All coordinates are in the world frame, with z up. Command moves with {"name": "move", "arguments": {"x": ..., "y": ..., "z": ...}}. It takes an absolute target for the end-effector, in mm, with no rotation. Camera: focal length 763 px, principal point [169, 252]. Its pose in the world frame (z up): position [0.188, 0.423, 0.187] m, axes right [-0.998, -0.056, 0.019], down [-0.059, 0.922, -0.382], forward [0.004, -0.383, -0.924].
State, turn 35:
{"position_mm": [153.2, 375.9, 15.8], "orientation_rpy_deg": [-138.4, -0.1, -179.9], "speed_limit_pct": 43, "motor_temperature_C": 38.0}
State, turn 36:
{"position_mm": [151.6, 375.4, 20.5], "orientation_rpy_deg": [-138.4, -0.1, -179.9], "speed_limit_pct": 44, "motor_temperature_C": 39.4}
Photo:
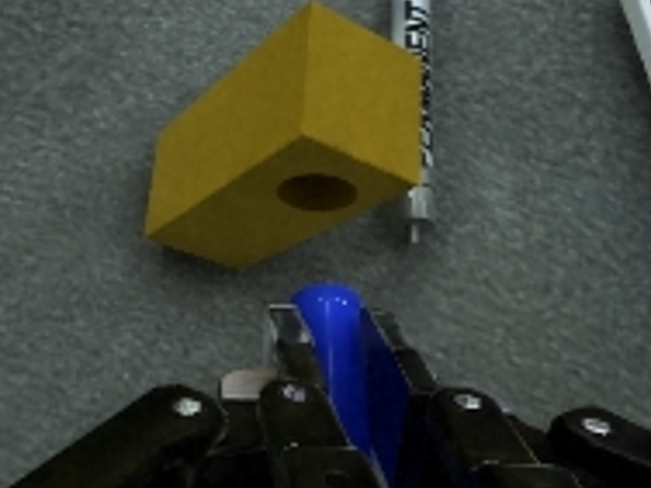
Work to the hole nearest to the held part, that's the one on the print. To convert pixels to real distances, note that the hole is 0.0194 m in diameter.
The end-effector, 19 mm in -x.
{"name": "move", "arguments": {"x": 132.6, "y": 375.4, "z": 20.5}}
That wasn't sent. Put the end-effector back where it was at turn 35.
{"name": "move", "arguments": {"x": 153.2, "y": 375.9, "z": 15.8}}
